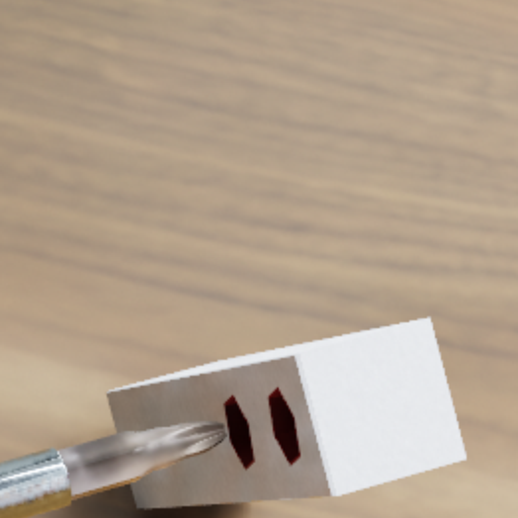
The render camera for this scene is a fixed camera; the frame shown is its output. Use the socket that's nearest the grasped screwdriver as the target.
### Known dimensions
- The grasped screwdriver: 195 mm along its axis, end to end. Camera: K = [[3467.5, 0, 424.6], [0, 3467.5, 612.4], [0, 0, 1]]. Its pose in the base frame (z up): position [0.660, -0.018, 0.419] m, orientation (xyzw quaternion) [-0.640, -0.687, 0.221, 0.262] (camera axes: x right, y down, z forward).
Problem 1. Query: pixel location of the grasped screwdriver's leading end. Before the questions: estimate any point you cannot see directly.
[223, 429]

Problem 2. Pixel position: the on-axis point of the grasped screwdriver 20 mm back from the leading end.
[90, 467]

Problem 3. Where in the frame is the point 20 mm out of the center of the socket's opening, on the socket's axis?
[107, 469]

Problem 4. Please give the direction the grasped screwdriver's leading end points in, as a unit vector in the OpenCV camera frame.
[0.90, -0.28, 0.34]

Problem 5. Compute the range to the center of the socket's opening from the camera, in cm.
49.5 cm

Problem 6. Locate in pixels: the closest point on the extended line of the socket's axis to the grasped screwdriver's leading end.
[215, 439]

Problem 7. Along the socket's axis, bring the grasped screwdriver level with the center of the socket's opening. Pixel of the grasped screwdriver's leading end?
[247, 423]

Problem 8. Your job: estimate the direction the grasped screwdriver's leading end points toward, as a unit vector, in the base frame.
[-0.47, 0.88, -0.01]

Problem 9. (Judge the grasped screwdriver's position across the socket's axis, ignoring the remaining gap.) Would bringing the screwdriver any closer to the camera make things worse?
Yes

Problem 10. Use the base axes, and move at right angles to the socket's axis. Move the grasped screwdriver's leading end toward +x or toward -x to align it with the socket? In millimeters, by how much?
2.4 mm -x

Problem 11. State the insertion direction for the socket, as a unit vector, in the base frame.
[-0.45, 0.89, 0.00]
